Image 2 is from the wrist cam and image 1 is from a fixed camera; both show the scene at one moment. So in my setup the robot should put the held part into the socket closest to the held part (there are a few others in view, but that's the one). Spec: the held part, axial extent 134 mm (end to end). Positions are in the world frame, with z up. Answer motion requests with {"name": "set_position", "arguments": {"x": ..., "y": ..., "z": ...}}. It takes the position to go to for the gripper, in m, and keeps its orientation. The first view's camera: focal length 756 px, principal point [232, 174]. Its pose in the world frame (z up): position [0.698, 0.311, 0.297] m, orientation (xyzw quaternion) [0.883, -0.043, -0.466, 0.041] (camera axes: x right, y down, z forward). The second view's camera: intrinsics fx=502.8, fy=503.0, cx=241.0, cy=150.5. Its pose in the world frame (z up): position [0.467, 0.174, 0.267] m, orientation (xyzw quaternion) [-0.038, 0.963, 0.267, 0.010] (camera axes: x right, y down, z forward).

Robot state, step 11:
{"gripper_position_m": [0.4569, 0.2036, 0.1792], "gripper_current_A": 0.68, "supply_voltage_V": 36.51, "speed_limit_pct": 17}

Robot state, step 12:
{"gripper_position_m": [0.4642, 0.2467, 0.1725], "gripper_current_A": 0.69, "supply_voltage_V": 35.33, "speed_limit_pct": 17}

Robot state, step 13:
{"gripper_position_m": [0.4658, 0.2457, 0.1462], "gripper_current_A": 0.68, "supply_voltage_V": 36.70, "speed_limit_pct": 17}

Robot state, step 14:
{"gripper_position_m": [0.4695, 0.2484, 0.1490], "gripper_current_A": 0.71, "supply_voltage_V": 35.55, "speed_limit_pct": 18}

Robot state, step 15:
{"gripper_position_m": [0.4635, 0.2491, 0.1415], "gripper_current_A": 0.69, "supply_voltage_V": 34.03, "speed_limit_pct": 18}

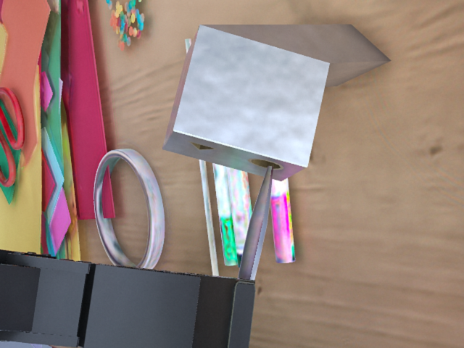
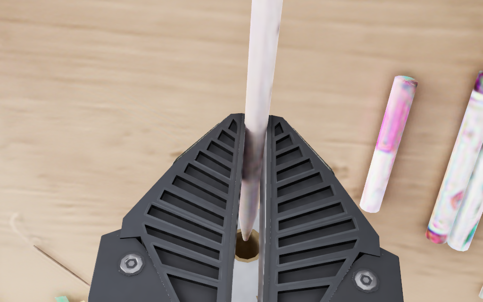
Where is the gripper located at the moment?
[0.4635, 0.2491, 0.1415]
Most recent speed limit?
18%
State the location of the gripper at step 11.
[0.4569, 0.2036, 0.1792]
